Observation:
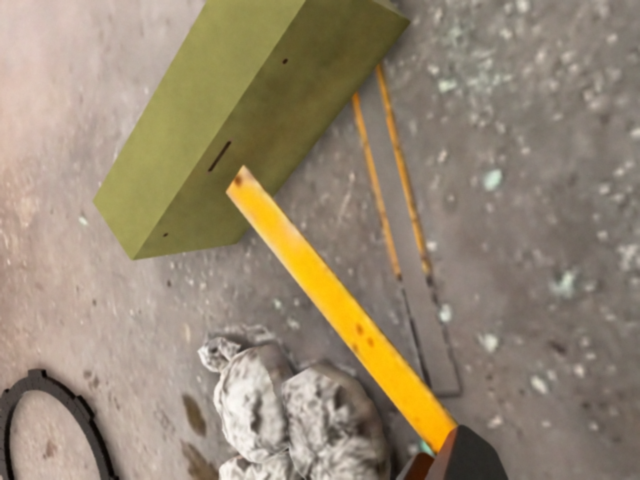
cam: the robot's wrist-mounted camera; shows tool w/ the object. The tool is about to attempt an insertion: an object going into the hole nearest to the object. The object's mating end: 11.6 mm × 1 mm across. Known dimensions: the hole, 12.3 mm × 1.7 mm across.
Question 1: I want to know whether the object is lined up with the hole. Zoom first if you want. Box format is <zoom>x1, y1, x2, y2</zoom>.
<zoom>170, 130, 330, 290</zoom>
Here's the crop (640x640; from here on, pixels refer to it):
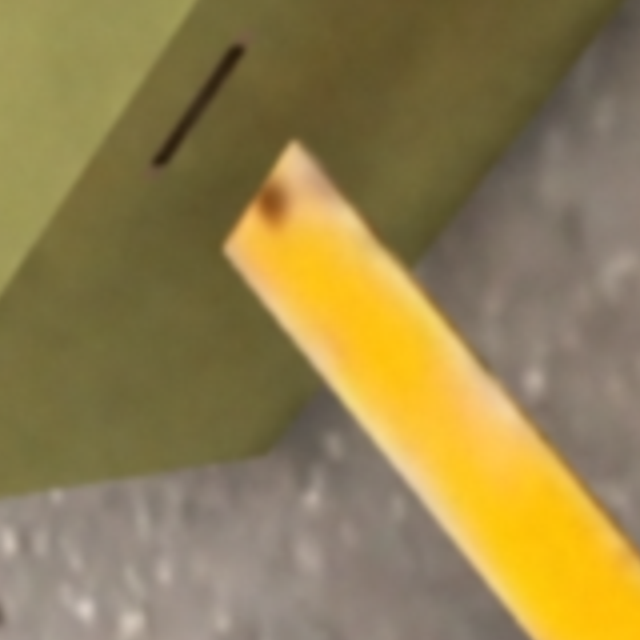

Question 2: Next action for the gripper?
Roll the object 3° clockwise, as seen from its rear end. Move the object 1.1 mm to the near side. Then guide it straight in.

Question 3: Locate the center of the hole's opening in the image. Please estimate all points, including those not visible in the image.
x=198, y=106

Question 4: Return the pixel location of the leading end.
x=259, y=193

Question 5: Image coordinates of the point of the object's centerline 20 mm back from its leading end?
x=422, y=390

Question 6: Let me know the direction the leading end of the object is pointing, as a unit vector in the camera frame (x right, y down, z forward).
[-0.62, -0.73, 0.28]

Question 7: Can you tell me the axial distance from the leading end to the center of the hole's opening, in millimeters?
8.2

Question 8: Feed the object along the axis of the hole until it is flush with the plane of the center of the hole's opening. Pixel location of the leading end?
x=199, y=115

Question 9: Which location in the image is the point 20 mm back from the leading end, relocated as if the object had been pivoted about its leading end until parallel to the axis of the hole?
x=414, y=393

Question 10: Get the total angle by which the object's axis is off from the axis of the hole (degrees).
2
